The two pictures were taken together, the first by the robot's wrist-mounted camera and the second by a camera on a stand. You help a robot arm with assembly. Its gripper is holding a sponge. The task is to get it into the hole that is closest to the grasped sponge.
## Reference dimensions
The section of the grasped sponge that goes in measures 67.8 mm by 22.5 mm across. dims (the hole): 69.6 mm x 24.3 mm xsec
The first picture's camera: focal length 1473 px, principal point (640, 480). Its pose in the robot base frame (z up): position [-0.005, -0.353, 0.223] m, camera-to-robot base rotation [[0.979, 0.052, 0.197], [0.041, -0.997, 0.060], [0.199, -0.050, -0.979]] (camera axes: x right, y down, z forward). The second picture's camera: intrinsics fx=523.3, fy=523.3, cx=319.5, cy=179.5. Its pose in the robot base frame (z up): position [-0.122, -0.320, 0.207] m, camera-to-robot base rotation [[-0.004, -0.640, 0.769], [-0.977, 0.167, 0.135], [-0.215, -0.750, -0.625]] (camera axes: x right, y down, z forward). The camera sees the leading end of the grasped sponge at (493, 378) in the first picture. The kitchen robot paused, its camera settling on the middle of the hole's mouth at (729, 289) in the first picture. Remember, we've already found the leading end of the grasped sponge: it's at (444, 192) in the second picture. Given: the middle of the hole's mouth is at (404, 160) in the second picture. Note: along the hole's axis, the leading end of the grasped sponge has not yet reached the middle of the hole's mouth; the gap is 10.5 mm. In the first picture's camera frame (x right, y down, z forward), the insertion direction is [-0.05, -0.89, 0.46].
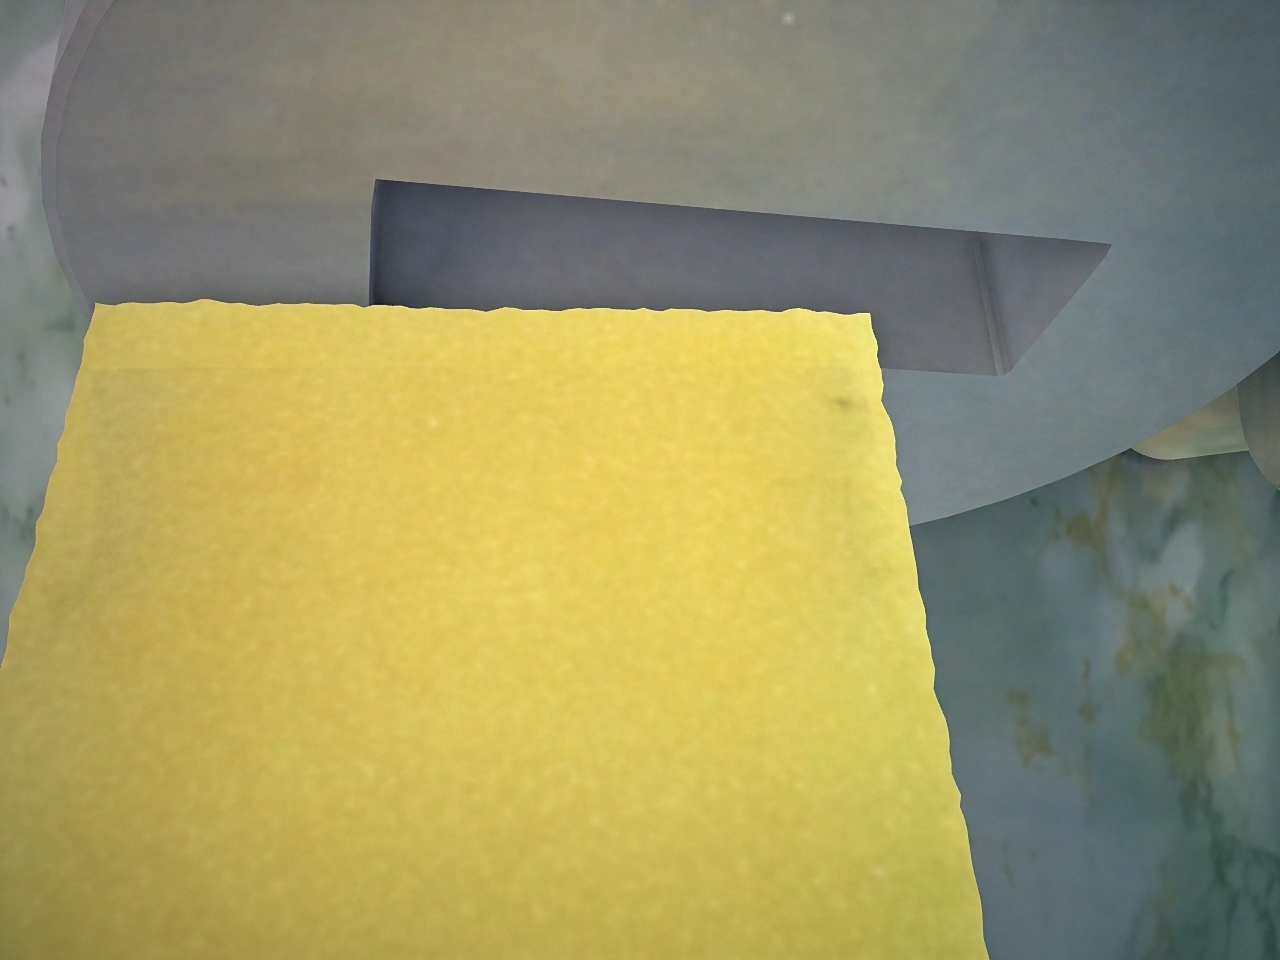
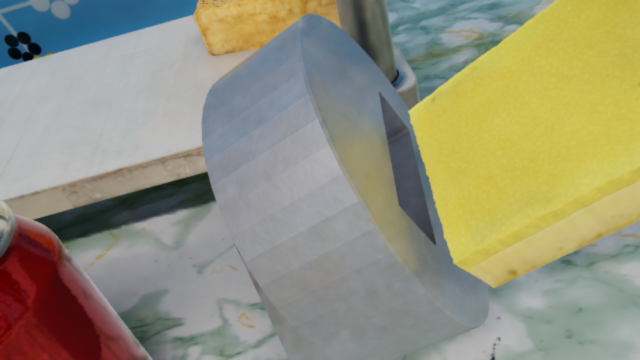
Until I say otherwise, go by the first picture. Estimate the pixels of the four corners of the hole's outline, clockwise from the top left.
(374, 177), (1114, 243), (1009, 377), (364, 332)
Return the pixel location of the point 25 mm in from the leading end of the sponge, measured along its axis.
(487, 614)
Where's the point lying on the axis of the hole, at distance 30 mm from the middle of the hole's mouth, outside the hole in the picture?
(755, 569)
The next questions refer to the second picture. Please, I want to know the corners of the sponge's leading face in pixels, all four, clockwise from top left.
(407, 111), (440, 141), (490, 291), (450, 264)
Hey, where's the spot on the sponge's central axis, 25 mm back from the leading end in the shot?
(511, 151)
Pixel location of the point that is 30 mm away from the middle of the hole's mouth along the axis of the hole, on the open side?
(478, 119)
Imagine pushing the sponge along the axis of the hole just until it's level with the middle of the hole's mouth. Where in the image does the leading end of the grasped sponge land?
(416, 206)
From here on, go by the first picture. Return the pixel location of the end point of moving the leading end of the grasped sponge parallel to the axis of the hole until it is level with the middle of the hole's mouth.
(493, 284)
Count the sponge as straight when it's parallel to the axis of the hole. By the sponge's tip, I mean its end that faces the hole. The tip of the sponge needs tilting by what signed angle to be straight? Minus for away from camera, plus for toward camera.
+7°
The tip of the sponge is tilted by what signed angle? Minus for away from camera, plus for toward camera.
-7°
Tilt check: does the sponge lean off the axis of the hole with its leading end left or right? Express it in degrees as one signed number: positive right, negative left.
0
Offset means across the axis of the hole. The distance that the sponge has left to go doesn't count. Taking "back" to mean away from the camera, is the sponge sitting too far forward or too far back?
too far forward
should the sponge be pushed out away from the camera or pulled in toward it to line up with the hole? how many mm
pushed out away from the camera, 2.4 mm
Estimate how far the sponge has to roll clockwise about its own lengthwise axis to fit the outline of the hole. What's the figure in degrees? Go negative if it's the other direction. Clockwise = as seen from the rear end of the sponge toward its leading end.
7
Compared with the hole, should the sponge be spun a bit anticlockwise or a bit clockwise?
clockwise
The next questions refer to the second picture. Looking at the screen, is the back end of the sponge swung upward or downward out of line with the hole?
upward
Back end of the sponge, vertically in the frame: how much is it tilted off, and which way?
4°, up
